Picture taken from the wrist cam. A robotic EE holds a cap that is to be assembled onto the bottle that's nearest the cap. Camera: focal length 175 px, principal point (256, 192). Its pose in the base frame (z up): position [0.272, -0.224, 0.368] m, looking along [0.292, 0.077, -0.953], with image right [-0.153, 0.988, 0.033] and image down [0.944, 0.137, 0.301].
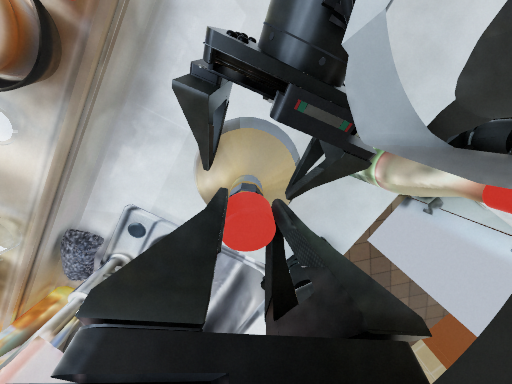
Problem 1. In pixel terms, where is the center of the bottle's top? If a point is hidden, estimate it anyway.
(245, 206)
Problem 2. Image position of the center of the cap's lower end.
(246, 211)
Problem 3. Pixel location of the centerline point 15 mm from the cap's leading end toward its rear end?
(247, 227)
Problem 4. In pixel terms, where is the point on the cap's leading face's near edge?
(248, 190)
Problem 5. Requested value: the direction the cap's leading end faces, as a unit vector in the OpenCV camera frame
[-0.08, -0.52, 0.85]
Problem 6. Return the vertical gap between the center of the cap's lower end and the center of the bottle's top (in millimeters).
8 mm
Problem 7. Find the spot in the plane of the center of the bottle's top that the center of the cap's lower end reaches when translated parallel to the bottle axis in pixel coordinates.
(246, 206)
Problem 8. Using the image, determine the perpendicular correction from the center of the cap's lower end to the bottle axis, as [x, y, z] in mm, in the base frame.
[-0.1, -0.6, 0.0]
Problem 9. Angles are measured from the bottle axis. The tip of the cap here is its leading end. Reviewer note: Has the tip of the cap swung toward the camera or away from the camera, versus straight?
The tip has swung 13.5° toward the camera.
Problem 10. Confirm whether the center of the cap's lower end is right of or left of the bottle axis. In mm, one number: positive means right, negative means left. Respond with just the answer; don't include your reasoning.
1
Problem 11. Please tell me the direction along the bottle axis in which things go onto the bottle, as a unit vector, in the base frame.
[0.00, 0.00, -1.00]
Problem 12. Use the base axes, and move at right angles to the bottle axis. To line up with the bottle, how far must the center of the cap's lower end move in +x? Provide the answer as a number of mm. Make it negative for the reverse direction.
0
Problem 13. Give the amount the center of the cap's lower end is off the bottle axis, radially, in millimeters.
1 mm
